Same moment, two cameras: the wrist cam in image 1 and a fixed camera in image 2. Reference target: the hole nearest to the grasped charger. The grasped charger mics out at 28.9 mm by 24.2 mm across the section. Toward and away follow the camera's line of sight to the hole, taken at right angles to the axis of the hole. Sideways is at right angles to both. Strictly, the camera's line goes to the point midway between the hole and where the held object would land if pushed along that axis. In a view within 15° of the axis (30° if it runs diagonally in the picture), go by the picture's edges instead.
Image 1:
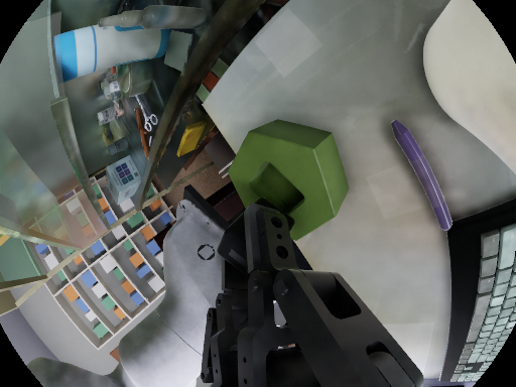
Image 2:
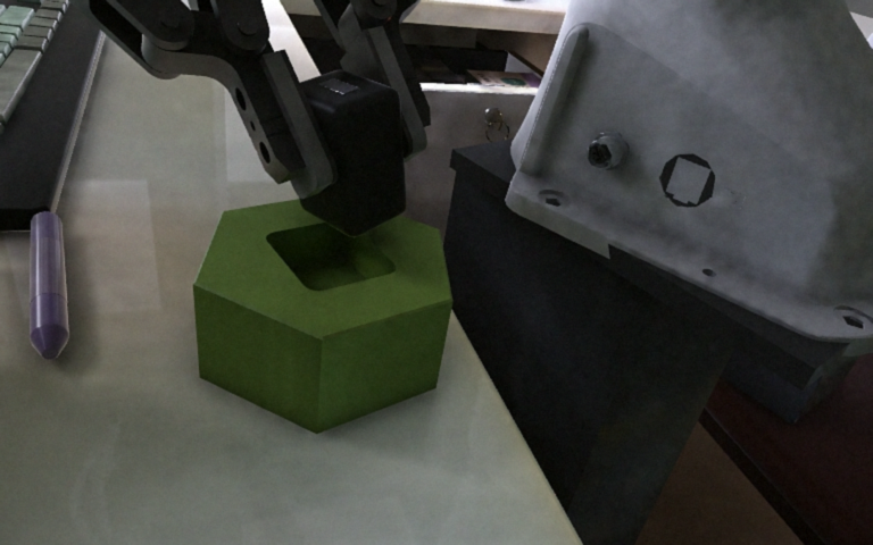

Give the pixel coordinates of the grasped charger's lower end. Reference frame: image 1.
[272, 218]

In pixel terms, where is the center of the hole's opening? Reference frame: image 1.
[274, 191]

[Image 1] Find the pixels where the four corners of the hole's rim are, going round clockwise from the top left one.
[266, 158], [307, 199], [282, 220], [247, 185]

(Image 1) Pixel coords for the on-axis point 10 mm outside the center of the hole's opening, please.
[266, 199]

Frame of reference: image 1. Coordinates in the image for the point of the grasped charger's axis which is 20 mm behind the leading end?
[258, 235]

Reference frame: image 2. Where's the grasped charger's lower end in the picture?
[354, 212]

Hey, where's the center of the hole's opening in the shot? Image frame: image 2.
[330, 252]

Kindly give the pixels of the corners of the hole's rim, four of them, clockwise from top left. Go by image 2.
[261, 234], [346, 218], [401, 270], [310, 293]

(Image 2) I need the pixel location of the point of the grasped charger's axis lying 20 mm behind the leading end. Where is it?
[347, 156]

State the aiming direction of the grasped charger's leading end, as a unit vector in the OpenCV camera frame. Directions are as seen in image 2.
[0.03, 0.80, 0.60]

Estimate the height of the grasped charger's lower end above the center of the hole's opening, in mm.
6

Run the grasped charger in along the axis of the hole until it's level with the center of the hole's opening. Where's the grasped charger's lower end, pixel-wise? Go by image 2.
[353, 227]

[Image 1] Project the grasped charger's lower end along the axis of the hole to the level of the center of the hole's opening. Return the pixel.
[276, 213]

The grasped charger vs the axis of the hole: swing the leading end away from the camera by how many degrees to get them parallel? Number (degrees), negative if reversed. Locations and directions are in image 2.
-3.0

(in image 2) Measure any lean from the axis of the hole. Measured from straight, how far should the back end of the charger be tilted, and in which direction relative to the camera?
3.0°, away from the camera

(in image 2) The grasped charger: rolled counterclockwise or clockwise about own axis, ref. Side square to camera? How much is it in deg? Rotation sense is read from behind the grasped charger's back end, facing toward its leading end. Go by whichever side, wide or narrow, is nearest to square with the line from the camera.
35.7 degrees counterclockwise

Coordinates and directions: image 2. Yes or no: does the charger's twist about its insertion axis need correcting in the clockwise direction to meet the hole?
Yes

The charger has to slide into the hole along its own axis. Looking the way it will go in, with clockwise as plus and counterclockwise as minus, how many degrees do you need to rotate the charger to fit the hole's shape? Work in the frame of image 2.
+10.3°

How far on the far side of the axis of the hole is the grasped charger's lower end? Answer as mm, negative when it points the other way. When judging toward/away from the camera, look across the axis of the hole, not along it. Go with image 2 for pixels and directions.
16

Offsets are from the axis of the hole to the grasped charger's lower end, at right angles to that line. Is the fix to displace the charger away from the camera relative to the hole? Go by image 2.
No

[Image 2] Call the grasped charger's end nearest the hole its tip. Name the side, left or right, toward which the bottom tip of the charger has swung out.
right
